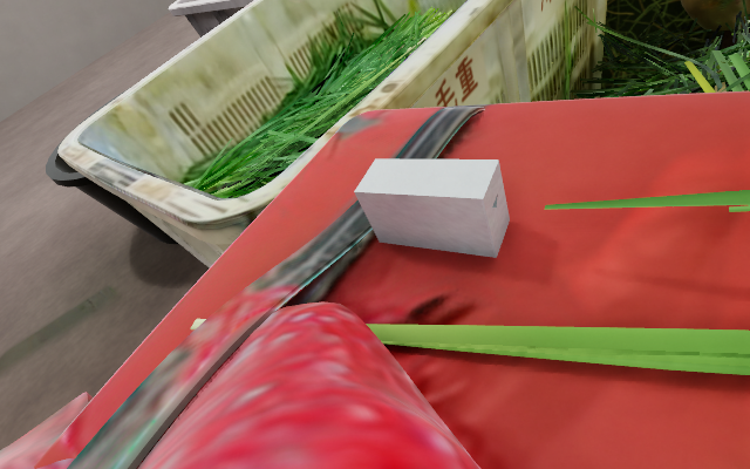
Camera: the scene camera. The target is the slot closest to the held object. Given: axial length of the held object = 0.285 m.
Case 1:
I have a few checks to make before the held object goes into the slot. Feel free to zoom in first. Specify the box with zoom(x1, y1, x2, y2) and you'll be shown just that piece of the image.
zoom(440, 80, 690, 330)
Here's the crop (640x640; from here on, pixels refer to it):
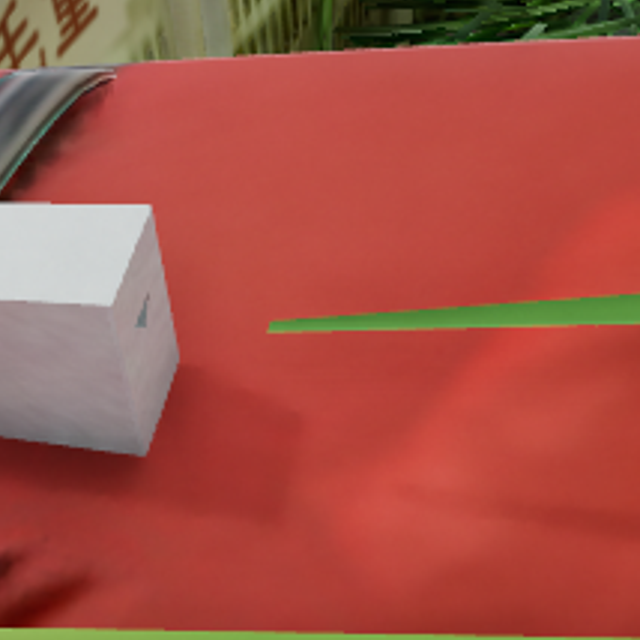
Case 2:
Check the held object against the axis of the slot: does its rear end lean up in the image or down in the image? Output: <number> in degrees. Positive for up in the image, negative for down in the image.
6
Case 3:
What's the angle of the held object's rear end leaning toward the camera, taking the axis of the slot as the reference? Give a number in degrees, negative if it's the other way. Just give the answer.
5
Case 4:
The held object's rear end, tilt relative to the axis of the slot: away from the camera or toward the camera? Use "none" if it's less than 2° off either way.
toward
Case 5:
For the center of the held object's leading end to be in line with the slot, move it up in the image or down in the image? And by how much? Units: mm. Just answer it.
up, 0.2 mm
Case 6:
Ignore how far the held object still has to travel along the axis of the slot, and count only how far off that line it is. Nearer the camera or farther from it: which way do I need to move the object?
Farther from it.
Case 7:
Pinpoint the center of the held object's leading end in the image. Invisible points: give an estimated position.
(269, 327)
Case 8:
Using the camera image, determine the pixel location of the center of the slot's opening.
(143, 318)
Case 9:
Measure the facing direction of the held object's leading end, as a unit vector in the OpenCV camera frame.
[-0.79, 0.01, 0.61]
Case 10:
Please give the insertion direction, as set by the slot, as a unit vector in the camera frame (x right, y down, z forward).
[-0.84, -0.10, 0.53]
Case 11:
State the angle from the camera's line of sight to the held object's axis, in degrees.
74°
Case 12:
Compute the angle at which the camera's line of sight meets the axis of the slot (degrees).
73°
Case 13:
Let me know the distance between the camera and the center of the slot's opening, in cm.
14.4 cm
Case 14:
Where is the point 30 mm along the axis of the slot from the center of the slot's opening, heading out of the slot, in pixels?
(409, 334)
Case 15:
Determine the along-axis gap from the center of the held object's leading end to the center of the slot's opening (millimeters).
15.8 mm
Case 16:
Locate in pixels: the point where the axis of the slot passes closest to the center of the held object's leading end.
(275, 326)
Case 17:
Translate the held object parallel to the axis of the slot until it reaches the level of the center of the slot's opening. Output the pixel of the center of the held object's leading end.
(134, 319)
